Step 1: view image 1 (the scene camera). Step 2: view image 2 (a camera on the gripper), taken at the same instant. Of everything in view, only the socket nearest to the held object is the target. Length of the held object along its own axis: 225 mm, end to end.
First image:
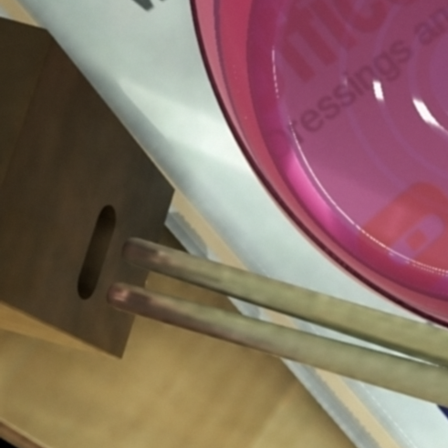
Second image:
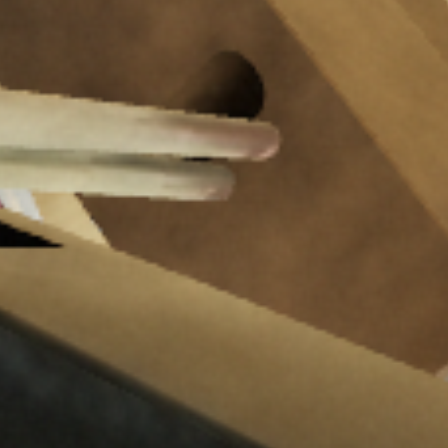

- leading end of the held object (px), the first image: (116, 270)
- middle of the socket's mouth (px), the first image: (97, 252)
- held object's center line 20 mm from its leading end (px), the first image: (251, 310)
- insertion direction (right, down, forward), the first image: [-0.97, -0.26, 0.00]
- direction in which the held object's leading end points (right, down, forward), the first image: [-0.96, -0.28, -0.05]
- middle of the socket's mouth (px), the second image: (206, 112)
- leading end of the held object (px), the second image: (245, 162)
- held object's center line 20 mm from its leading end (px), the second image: (141, 152)
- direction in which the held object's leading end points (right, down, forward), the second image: [0.63, 0.06, 0.77]
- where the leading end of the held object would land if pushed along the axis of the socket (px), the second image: (277, 161)
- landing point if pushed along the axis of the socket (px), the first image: (70, 257)
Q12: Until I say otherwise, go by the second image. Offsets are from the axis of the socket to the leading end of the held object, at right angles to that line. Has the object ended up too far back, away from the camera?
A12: No
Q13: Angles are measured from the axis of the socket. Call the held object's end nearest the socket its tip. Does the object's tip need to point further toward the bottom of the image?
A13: No
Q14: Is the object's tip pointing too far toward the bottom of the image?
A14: Yes
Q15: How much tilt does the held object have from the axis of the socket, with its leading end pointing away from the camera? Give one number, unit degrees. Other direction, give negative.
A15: -1
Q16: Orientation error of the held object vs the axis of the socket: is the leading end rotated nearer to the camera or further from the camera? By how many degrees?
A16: nearer, 1°
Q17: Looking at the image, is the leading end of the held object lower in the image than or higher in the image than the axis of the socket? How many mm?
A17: lower, 5.3 mm
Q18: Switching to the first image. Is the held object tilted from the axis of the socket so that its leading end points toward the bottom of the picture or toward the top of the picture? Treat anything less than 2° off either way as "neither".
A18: neither
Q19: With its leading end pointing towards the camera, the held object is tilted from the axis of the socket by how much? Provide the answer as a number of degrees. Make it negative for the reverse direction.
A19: +3
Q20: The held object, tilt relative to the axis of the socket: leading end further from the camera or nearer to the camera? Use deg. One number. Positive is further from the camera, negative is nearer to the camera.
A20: -3
